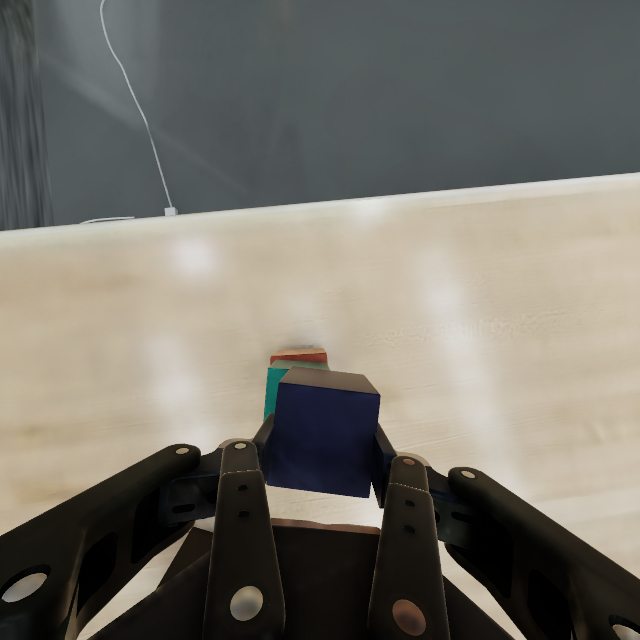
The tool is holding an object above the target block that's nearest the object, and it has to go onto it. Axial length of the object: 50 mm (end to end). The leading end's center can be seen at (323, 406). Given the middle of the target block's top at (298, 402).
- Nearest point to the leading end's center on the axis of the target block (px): (298, 404)
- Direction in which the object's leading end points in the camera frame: [0.01, 0.03, 1.00]
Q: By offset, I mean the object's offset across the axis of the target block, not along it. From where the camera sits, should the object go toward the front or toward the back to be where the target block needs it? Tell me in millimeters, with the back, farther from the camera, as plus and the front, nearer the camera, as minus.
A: -3 mm
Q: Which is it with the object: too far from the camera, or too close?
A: Too far from the camera, 3 mm.
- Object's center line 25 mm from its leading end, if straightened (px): (326, 420)
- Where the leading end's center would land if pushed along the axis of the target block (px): (323, 404)
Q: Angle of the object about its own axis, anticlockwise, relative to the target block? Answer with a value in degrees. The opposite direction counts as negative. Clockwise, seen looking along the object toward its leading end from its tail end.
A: -2.8
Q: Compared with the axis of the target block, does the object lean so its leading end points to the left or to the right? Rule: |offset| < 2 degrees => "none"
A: Right
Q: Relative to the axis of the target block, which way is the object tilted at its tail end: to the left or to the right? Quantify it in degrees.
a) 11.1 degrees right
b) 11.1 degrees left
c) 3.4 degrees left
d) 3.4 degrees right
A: c
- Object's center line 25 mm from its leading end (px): (323, 420)
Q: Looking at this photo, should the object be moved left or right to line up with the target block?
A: It should be moved left.
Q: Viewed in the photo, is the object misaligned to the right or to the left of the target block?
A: Right
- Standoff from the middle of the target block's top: 4 mm
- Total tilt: 3.4 degrees
